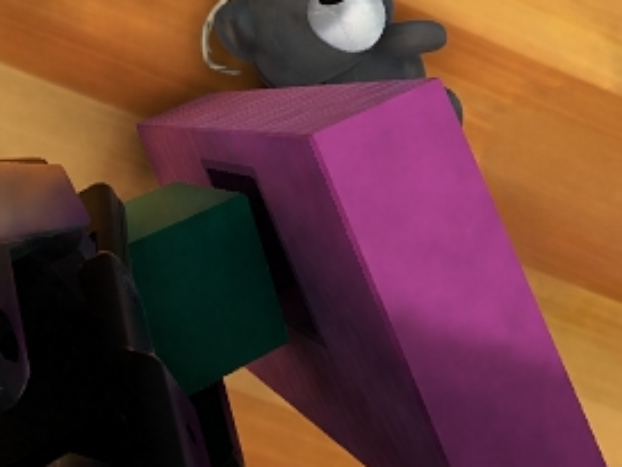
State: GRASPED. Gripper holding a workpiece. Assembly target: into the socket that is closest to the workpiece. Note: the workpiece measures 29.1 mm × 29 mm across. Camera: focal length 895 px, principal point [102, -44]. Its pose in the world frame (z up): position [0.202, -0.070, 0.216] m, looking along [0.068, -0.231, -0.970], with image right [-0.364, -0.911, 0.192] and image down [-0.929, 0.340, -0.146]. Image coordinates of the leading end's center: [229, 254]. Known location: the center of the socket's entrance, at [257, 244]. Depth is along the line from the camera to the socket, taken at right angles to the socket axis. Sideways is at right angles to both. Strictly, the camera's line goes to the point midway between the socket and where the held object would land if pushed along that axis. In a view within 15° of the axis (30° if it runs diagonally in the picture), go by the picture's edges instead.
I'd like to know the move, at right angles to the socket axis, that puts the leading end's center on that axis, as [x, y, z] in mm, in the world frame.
[1.2, 0.0, 5.1]

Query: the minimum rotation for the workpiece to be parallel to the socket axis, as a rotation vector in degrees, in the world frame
[-11, 0, 4]

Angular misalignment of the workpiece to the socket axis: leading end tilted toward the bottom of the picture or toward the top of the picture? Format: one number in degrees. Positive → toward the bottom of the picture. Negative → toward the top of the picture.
0

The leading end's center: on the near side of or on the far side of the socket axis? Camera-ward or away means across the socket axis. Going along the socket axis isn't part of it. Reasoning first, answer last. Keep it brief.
Leading end at [229, 254], socket at [257, 244]
Gap along the axis ≈ 4.7 mm
Pushed straight in, it lands at [250, 245]
Its miss has a component of 6.8 px to the far side
Scale that way ≈ 1.29 px/mm
Offset = 6.8 / 1.29 = 5.3 mm
So: far side

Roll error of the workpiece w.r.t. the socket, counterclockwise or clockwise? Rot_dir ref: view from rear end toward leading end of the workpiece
clockwise

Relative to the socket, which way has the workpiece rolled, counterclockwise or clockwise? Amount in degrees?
5 deg clockwise

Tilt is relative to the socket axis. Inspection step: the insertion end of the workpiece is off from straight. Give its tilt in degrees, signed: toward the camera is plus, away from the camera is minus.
-12°

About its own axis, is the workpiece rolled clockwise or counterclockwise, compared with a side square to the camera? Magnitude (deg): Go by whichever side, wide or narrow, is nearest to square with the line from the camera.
20 deg clockwise

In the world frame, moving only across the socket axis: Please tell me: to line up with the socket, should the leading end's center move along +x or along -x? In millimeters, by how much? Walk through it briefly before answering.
Move toward the bottom of the picture ≈ 0.3 mm, along [-0.96, 0.00, 0.28]
Move to the far side ≈ -5.2 mm, along [-0.28, 0.00, -0.96]
x: 0.3 × -0.96 + -5.2 × -0.28 = 1.2 mm
So: 1.2 mm +x
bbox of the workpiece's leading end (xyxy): [176, 179, 292, 342]
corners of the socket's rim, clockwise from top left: [205, 167], [254, 177], [318, 336], [259, 301]
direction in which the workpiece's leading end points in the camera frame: [0.88, -0.25, 0.41]
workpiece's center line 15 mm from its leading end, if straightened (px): [163, 286]
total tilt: 12 deg
